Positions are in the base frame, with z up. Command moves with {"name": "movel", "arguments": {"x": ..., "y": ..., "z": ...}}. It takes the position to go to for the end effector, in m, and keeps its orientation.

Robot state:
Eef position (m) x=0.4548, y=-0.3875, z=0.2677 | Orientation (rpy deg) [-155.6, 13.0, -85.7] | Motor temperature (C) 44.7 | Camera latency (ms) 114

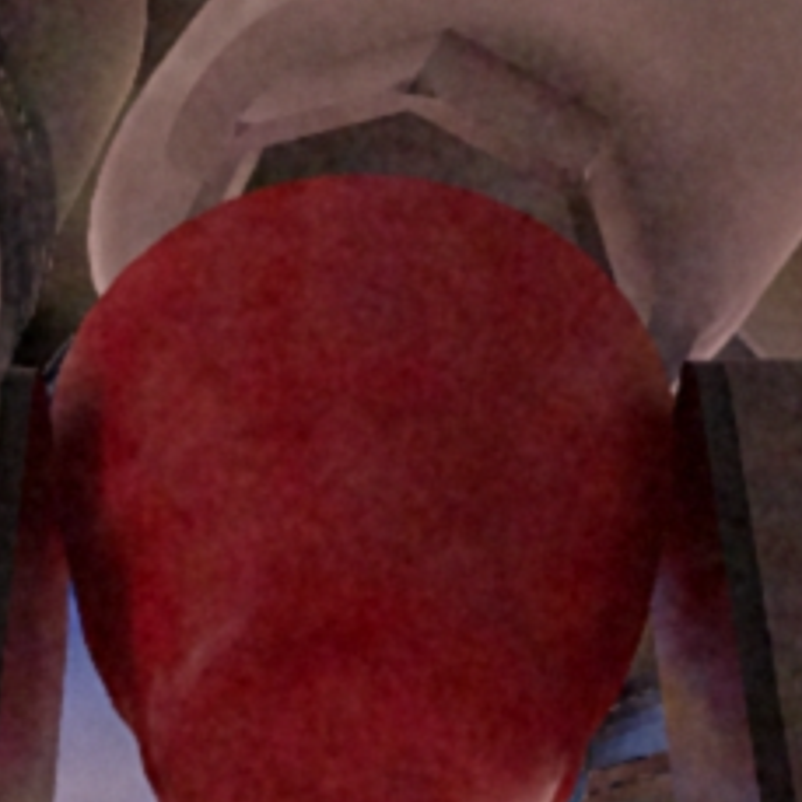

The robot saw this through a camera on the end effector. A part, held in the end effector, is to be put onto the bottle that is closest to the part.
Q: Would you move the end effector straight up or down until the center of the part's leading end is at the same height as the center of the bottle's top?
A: {"name": "movel", "arguments": {"x": 0.4548, "y": -0.3875, "z": 0.2595}}
